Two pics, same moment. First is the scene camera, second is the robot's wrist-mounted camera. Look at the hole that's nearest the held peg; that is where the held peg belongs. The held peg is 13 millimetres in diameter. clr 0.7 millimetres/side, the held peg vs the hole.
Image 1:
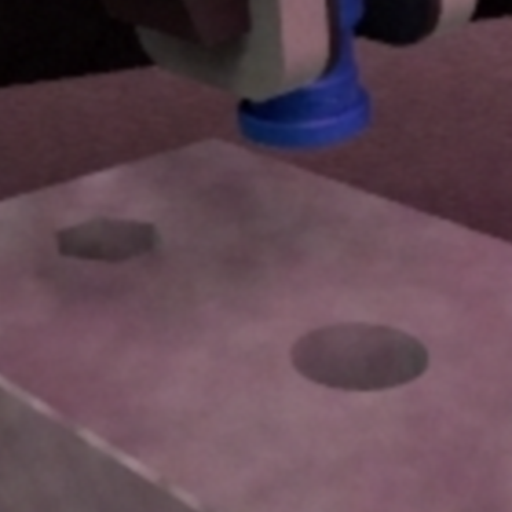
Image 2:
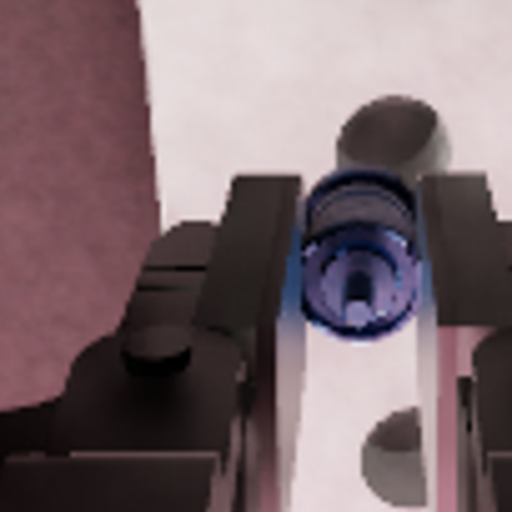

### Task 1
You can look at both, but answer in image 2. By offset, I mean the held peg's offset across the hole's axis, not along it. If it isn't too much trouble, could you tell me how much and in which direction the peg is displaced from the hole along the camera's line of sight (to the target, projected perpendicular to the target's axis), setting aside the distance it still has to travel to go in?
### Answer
3.7 mm toward the camera
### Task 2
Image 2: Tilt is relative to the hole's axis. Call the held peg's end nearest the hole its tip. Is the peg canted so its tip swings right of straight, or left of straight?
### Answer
Right
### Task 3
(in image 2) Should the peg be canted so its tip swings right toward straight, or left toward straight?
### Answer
Left
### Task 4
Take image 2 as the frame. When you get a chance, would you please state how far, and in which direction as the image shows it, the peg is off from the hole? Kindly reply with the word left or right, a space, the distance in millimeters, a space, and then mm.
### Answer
left 5.6 mm
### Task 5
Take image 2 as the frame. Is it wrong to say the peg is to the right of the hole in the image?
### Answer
Yes
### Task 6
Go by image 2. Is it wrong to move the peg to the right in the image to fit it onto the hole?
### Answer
No
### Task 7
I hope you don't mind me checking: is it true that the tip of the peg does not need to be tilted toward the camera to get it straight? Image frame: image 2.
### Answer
No
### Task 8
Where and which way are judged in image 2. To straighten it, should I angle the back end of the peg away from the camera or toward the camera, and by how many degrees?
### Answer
Away from the camera, 3 degrees
